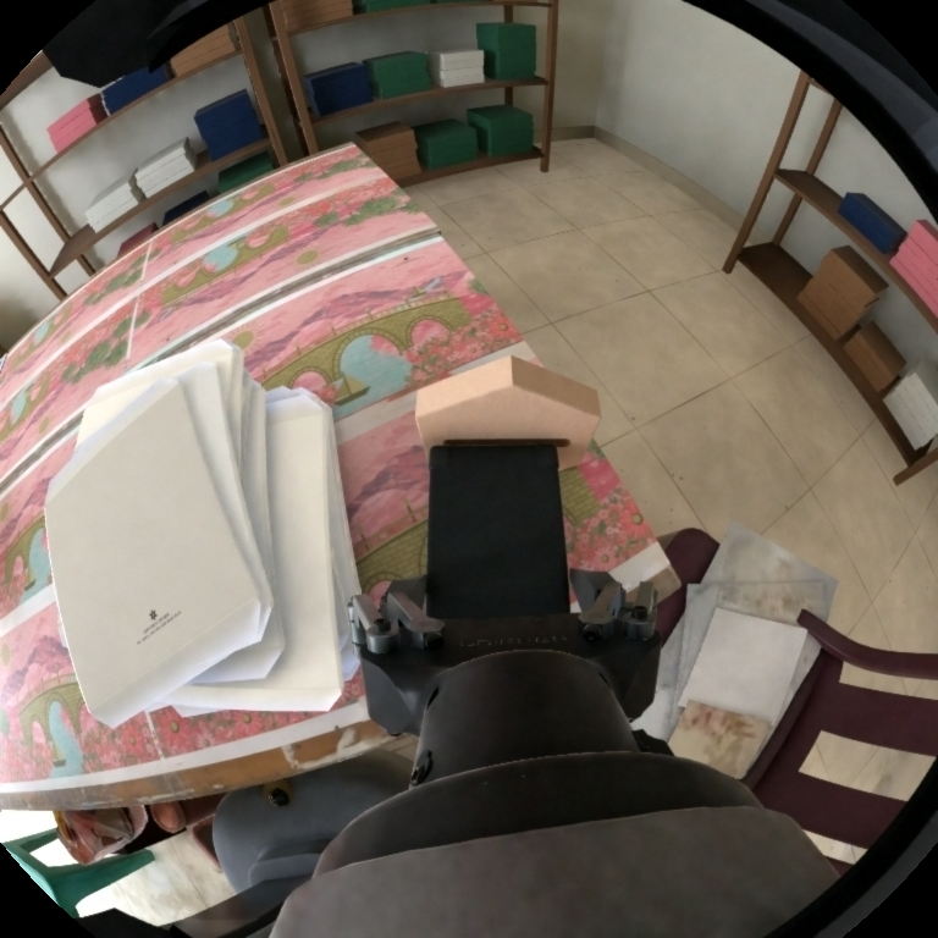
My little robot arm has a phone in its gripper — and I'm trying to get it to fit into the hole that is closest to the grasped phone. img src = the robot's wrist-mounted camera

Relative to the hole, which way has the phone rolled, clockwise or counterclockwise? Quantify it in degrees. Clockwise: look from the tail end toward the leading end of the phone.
0°
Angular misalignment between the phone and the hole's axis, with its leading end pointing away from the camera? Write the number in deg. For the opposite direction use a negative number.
2
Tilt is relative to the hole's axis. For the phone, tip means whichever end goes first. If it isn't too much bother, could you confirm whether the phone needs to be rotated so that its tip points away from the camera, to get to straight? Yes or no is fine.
No
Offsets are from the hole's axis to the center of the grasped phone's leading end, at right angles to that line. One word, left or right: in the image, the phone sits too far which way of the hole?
left
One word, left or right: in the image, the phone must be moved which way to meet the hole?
right
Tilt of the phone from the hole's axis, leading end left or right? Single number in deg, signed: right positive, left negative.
-1
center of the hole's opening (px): x=507, y=443
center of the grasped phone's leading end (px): x=493, y=445
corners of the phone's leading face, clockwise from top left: x=430, y=443, x=555, y=441, x=553, y=447, x=432, y=449
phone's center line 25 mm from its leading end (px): x=494, y=481
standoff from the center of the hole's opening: 1.7 mm
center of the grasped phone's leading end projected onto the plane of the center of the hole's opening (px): x=493, y=443
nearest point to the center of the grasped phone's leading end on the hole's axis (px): x=507, y=445
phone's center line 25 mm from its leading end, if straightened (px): x=493, y=481
